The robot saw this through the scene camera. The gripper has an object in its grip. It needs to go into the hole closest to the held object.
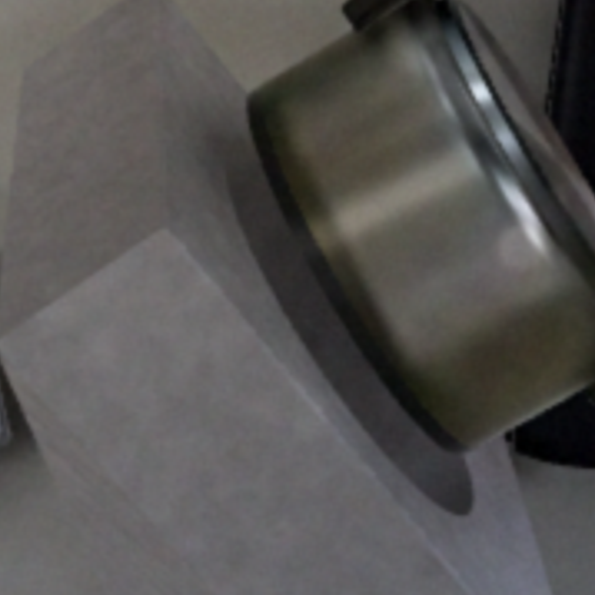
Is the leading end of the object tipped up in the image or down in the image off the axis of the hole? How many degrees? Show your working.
Leading end at x=359, y=269
30 mm back along its center line: x=512, y=180
If it were straight, that would be at x=506, y=171
The difference has a component of 11.2 px down in the image
At about 6.05 px/mm, that's 11.2 / 6.05 = 1.9 mm
Its back end leans asin(1.9 / 30) = 4° that way, so its leading end points up in the image
Final answer: Up, 4°
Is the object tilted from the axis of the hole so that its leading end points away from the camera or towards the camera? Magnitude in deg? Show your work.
If it were straight, the object would be seen about 79° from end-on
It's seen about 79° from end-on
Its back end leans 79 - 79 = 0°
Final answer: 0°
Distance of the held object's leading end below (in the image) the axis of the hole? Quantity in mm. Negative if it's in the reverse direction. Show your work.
Leading end at x=359, y=269, hole at x=351, y=329
Gap along the axis ≈ 6.4 mm
Pushed straight in, it lands at x=328, y=289
Its miss has a component of 46.0 px up in the image
Scale that way ≈ 5.97 px/mm
Offset = 46.0 / 5.97 = 7.7 mm
Final answer: -7.7
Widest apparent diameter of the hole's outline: 429 px
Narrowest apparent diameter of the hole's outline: 88 px
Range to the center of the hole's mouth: 37.7 cm
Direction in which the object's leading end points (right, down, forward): [-0.84, 0.51, 0.19]
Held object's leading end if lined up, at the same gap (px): x=382, y=309
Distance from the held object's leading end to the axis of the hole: 8.1 mm
